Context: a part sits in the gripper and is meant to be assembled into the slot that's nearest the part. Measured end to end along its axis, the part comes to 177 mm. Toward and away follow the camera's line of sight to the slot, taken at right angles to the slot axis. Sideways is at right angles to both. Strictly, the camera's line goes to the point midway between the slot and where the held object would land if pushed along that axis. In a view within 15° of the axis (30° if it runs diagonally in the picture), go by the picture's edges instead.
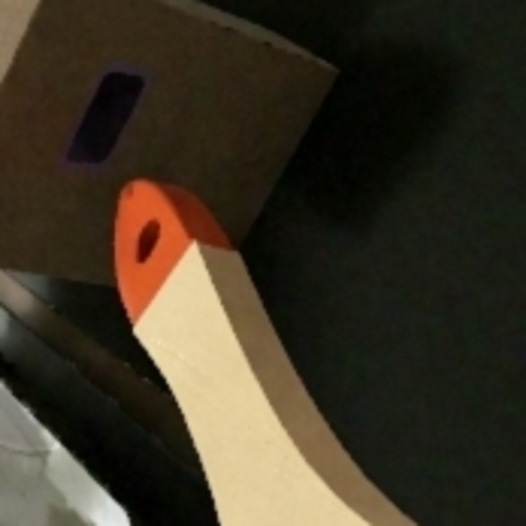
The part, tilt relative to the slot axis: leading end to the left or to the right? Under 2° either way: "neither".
Right
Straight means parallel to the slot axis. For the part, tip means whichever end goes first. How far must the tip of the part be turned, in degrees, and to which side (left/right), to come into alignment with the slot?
11 degrees, left
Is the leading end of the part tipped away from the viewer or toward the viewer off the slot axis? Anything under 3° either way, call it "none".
Away
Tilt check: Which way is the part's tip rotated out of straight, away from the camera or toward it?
The tip is rotated 13° away from the camera.
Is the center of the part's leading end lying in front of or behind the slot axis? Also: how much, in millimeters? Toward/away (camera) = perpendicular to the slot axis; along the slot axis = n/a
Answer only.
Behind, 5 mm
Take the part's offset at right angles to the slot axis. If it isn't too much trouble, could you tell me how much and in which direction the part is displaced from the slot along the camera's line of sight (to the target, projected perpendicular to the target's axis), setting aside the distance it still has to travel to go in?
5 mm away from the camera
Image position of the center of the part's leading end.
[138, 190]
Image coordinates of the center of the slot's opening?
[106, 119]
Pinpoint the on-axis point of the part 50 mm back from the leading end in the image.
[212, 352]
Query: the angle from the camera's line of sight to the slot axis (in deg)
40°
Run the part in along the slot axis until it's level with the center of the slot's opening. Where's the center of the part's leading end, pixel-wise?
[98, 148]
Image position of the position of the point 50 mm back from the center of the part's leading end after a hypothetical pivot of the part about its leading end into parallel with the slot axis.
[289, 348]
